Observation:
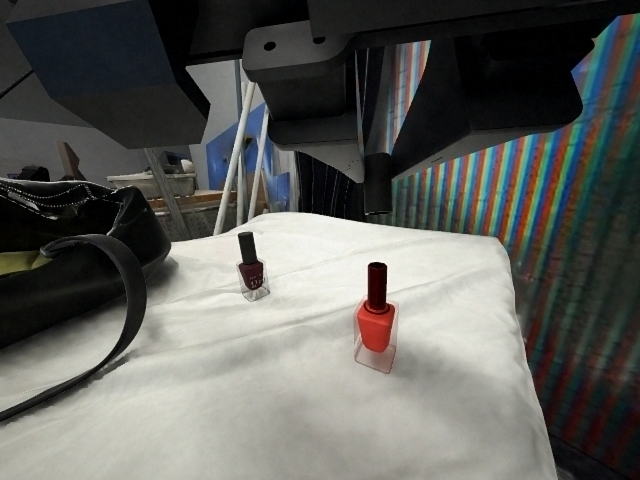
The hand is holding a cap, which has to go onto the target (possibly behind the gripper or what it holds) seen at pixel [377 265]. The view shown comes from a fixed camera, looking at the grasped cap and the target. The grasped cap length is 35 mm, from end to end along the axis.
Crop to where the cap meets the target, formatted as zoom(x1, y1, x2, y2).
zoom(290, 100, 470, 280)
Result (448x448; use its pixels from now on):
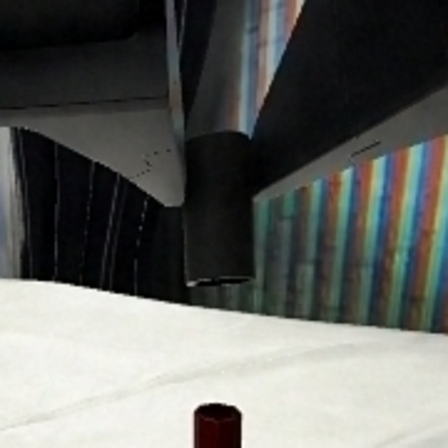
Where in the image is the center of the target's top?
(217, 412)
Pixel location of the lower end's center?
(220, 282)
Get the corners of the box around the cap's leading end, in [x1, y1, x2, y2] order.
[186, 277, 256, 286]
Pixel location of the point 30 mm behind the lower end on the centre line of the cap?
(215, 161)
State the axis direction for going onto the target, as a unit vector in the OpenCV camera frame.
[0.07, 0.95, 0.30]
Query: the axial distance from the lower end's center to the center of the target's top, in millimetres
35.1 mm
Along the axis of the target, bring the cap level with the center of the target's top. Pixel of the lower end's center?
(218, 411)
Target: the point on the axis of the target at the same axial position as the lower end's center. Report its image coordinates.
(219, 282)
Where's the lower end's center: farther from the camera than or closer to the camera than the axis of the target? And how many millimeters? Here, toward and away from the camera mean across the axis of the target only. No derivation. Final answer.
farther, 0.6 mm
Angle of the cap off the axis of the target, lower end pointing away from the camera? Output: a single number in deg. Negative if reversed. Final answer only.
-17
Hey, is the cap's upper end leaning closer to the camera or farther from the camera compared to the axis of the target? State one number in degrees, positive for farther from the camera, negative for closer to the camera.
+17
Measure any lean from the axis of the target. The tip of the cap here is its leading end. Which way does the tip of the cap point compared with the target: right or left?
Right
